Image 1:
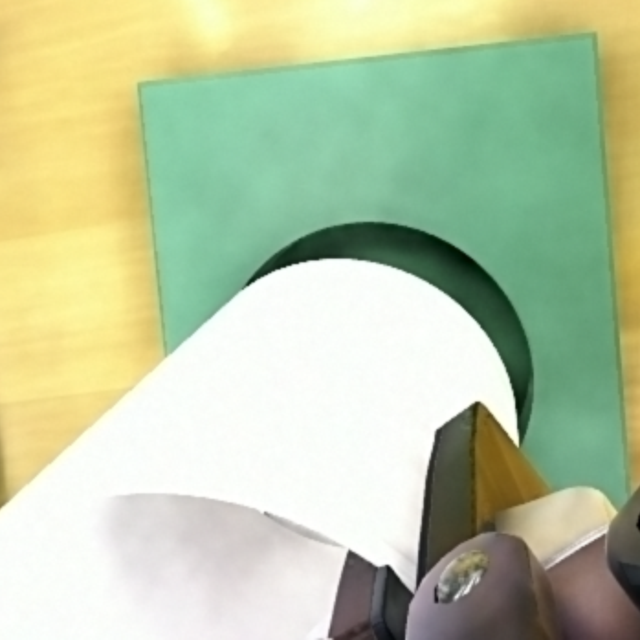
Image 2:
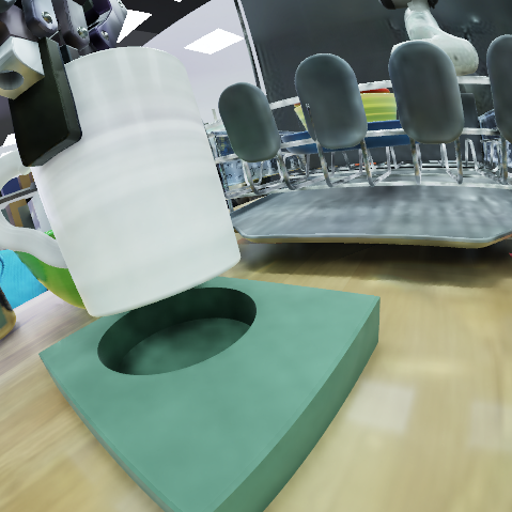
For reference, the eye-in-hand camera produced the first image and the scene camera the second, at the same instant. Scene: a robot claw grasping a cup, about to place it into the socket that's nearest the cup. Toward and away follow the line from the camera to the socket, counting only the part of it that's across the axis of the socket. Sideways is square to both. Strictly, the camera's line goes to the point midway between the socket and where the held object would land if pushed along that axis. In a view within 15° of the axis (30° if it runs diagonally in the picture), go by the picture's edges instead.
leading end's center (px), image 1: (349, 410)
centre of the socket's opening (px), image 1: (371, 379)
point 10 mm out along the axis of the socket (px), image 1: (364, 392)
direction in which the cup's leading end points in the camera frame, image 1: [0.21, -0.25, 0.95]
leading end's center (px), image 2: (164, 284)
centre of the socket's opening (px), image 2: (174, 322)
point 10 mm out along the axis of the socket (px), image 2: (167, 300)
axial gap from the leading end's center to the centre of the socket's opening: 15.7 mm
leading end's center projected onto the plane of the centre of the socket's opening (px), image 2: (175, 318)
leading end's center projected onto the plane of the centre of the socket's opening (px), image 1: (361, 389)

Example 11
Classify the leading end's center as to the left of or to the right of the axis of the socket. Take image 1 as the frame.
left

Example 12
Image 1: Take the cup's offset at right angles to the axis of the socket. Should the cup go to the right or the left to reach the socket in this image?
The right

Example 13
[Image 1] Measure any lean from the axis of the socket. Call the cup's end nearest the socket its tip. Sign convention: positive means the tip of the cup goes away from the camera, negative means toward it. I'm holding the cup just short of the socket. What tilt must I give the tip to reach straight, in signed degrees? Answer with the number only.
10.6

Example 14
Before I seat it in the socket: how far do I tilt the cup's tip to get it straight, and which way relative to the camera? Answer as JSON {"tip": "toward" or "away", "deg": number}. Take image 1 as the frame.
{"tip": "away", "deg": 10.6}

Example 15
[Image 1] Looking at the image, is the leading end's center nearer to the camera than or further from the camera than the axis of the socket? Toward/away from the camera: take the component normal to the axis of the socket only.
further

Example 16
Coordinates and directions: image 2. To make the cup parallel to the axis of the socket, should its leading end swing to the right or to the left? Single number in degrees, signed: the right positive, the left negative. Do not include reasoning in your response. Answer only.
-3.0
